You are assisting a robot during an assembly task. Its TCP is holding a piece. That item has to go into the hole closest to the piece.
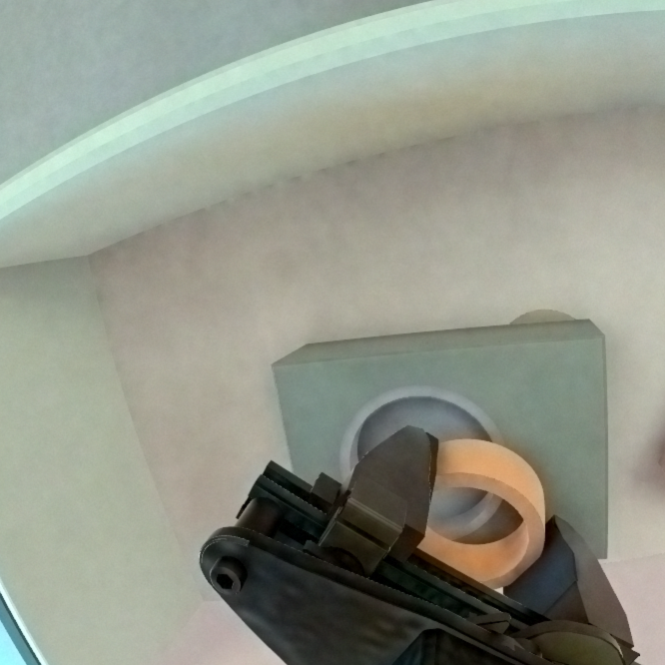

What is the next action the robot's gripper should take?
Swing the piece's tail end 11 degrees toward the viewer, pivoting on its leading end. Shift the piece 15.7 mm to the left. Then slide it straight in.
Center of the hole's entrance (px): (422, 468)
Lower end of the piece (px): (471, 501)
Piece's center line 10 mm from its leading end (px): (467, 524)
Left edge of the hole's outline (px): (350, 449)
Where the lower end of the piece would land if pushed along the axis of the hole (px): (473, 483)
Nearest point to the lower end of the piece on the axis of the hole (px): (416, 485)
